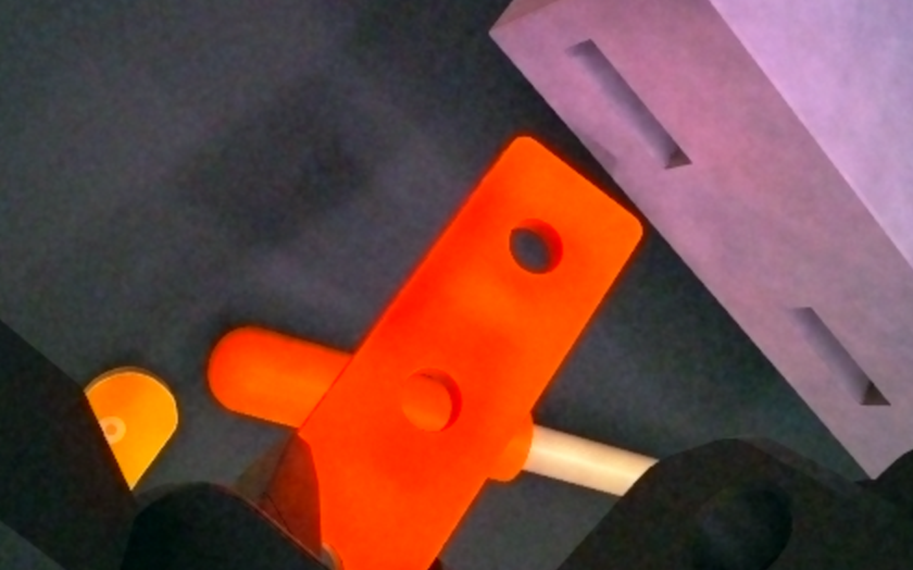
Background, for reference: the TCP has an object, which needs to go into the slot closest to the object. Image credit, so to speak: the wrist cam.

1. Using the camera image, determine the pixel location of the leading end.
[580, 183]

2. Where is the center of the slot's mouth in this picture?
[628, 107]

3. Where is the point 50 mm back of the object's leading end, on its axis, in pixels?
[442, 382]

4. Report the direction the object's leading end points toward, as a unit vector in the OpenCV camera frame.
[0.56, -0.73, 0.39]

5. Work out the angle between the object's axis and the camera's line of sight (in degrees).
58°

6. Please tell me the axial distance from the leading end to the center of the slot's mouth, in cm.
1.39 cm

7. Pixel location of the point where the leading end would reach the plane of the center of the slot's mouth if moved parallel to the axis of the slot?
[612, 134]

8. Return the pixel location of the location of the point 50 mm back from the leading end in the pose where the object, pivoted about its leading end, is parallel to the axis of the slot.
[448, 384]

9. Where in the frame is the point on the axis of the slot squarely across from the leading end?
[595, 157]

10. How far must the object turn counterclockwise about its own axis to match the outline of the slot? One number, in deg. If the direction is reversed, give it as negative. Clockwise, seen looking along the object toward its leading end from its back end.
-18

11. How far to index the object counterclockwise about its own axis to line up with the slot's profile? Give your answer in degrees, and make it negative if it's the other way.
-18

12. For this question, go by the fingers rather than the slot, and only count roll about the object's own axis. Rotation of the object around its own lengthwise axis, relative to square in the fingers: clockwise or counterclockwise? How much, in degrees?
counterclockwise, 18°

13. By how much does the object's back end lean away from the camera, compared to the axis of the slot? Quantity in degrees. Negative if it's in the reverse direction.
+1

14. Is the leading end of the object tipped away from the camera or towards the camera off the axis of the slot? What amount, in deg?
towards, 1°

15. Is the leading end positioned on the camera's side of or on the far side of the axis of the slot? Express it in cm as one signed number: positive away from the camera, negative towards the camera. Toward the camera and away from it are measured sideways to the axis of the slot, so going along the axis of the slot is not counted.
+1.01

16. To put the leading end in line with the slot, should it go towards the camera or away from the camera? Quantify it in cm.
towards, 1.01 cm

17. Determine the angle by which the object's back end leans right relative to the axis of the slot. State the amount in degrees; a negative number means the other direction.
-1
